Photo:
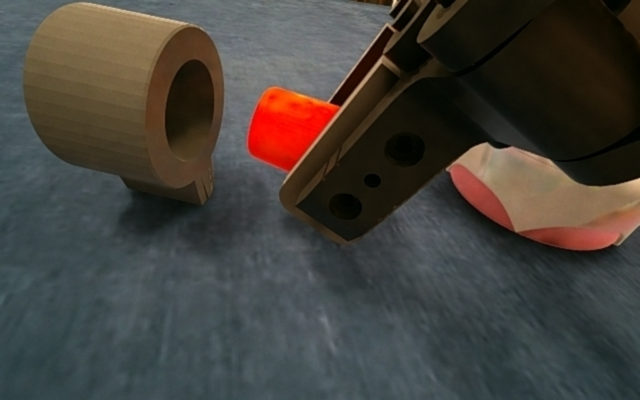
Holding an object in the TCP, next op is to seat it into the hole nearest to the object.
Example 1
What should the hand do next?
Tilt the object's back end 8° up in the image and 4° toward the camera, pivoting on its leading end. Move the object 1.6 mm down in the image and 2.7 mm toward the camera. Then guide it straight in.
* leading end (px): (258, 120)
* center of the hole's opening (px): (192, 112)
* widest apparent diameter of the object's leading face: 72 px
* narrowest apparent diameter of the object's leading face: 15 px
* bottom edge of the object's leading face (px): (247, 154)
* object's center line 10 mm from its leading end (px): (293, 133)
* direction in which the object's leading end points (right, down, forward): [-0.94, -0.34, -0.04]
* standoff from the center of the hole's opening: 16.6 mm
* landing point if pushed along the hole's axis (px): (198, 107)
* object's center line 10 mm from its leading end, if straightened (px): (294, 128)
